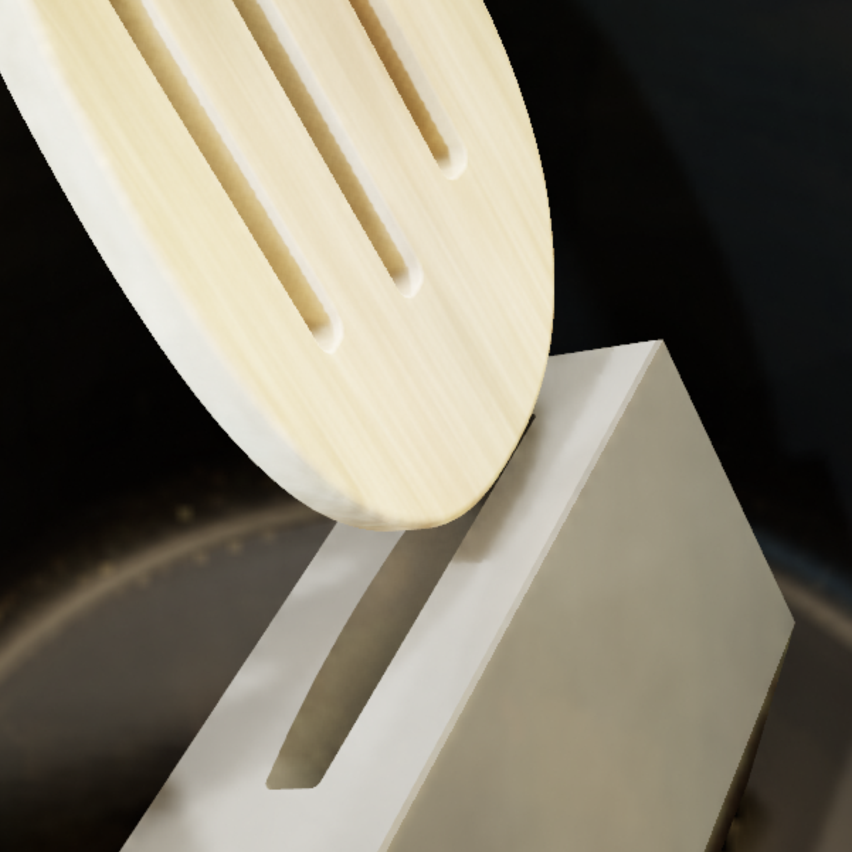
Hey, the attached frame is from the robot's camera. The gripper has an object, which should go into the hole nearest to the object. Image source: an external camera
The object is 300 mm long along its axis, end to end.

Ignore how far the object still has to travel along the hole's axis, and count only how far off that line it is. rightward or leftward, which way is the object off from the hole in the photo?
rightward
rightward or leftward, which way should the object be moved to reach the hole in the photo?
leftward
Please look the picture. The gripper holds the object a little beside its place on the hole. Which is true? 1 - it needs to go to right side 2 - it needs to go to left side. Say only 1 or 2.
2
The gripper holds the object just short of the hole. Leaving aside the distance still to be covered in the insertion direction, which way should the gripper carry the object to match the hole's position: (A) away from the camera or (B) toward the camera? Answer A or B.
B
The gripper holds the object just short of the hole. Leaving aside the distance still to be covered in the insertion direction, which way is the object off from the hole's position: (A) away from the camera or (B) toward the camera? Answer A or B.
A
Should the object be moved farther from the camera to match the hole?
No
